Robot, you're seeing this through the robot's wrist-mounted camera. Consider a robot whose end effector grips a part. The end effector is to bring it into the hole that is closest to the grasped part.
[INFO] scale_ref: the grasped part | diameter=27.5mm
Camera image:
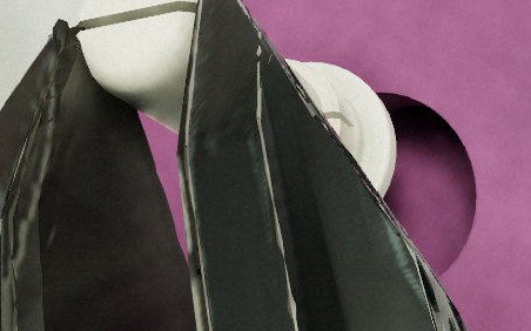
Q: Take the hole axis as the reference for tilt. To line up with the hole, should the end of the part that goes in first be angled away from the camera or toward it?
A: toward
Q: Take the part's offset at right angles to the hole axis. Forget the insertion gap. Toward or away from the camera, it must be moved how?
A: Toward the camera
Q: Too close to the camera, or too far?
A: Too far.
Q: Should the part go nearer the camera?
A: Yes
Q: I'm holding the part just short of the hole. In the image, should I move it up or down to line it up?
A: down
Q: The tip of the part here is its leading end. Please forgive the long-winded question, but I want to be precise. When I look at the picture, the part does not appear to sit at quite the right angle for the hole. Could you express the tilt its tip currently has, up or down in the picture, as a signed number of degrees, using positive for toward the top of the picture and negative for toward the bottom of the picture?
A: -12°
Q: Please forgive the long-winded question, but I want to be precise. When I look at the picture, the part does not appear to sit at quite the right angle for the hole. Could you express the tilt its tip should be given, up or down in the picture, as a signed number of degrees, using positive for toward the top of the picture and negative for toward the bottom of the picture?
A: +12°
